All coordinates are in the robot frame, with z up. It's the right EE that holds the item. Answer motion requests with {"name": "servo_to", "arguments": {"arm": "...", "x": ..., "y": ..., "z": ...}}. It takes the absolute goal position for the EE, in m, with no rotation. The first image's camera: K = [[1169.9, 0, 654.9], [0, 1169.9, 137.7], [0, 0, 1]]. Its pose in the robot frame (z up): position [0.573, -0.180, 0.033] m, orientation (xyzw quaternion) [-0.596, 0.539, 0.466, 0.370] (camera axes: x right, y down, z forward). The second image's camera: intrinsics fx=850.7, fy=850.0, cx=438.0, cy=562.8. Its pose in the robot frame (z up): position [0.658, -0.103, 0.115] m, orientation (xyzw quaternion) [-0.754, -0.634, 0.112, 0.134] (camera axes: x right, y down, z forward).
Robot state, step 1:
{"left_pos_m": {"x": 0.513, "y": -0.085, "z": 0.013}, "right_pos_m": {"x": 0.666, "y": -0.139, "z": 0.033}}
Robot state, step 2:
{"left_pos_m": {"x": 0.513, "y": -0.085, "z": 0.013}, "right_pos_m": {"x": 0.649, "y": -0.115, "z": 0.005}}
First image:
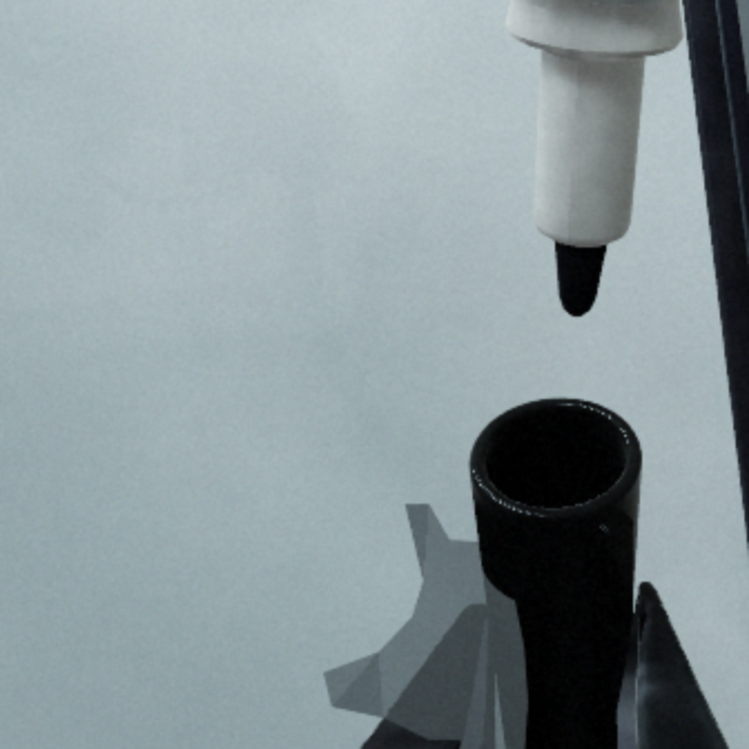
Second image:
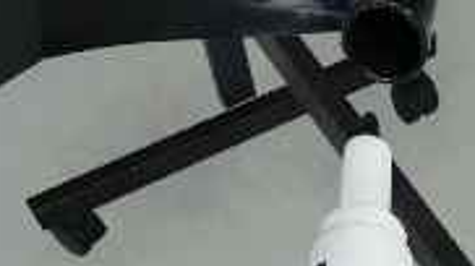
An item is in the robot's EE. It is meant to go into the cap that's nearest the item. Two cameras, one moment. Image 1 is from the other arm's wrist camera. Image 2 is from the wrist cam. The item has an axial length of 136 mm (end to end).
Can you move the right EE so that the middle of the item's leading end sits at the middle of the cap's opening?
{"name": "servo_to", "arguments": {"arm": "right", "x": 0.636, "y": -0.111, "z": 0.006}}

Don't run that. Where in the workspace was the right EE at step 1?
{"x": 0.666, "y": -0.139, "z": 0.033}
